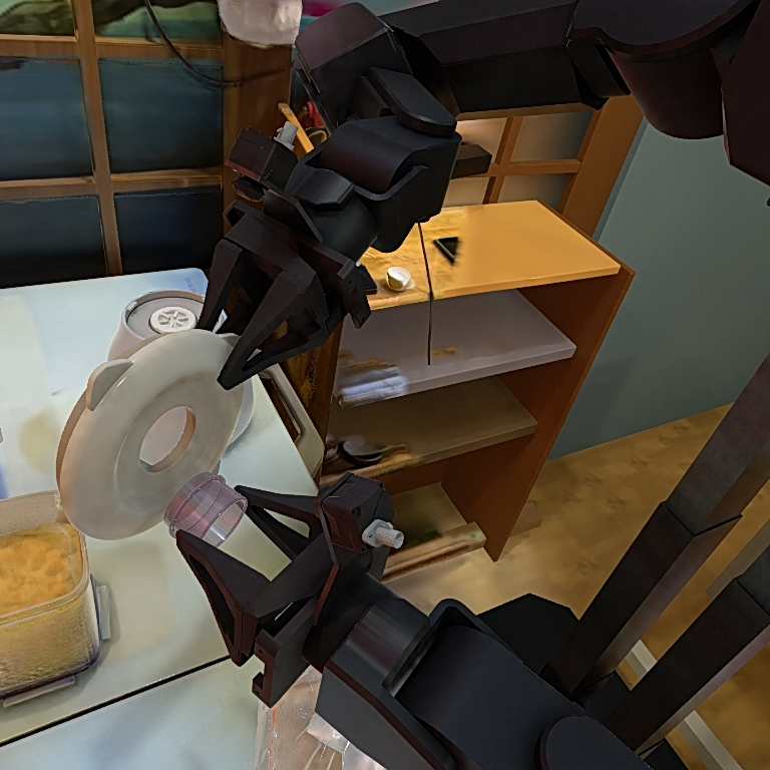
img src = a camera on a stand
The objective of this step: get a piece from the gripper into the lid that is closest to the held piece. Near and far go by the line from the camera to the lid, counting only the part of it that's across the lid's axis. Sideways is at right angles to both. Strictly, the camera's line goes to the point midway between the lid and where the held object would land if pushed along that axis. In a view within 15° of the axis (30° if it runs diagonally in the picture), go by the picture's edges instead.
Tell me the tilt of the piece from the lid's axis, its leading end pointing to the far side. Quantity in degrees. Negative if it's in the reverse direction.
-7.2

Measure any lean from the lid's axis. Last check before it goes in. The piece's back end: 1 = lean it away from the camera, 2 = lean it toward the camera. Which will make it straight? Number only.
2

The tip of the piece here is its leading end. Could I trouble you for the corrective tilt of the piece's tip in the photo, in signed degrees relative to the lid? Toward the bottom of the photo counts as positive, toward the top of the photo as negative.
+5.7°

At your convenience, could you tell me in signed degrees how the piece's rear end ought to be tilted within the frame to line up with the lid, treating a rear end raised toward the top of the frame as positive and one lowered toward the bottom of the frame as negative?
+5.7°

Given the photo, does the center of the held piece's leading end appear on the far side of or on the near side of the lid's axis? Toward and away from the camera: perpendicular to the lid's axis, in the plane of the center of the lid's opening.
far side

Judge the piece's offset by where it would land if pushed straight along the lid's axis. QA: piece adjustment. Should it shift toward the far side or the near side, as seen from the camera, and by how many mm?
Near side, 26.0 mm

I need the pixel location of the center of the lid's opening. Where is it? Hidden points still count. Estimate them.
x=176, y=444

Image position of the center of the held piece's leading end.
x=188, y=498

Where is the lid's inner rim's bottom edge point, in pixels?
x=129, y=510

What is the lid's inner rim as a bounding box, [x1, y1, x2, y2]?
[114, 375, 228, 511]

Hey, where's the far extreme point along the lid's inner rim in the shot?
x=207, y=465

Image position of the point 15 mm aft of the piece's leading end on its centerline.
x=206, y=513

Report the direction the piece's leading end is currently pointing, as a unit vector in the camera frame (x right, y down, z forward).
[-0.80, -0.55, 0.24]

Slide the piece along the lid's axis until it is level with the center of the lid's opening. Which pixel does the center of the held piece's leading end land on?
x=172, y=488

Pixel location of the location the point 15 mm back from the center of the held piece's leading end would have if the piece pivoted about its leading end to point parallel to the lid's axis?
x=206, y=510

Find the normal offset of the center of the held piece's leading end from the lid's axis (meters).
0.0350
